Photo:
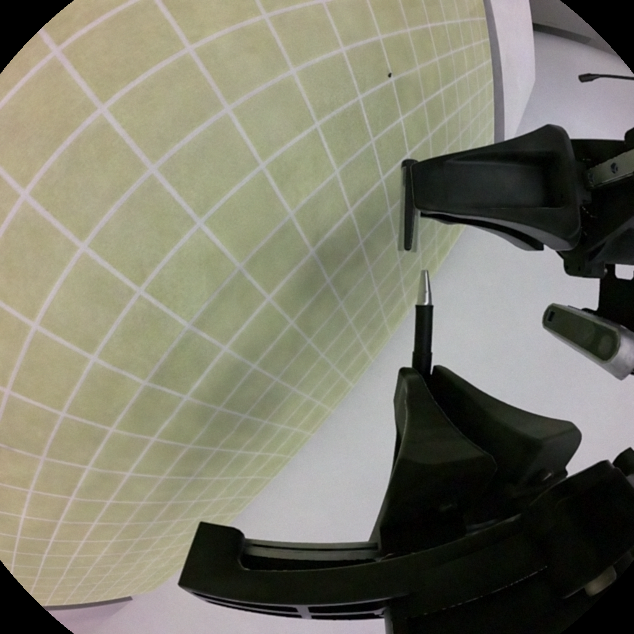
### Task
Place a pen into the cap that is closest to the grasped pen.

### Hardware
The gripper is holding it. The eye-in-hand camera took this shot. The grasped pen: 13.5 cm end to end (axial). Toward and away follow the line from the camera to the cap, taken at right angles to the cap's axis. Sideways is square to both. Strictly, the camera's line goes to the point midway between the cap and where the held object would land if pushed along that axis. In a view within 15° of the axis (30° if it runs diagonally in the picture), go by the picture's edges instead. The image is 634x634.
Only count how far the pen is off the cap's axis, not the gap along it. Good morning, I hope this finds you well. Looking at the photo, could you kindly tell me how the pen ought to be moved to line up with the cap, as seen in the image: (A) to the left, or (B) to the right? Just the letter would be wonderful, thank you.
A

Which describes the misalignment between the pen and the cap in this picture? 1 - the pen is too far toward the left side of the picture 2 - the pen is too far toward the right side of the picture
2

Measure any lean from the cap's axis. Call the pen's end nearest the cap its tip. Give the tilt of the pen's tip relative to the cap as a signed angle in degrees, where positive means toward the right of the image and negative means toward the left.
-6°
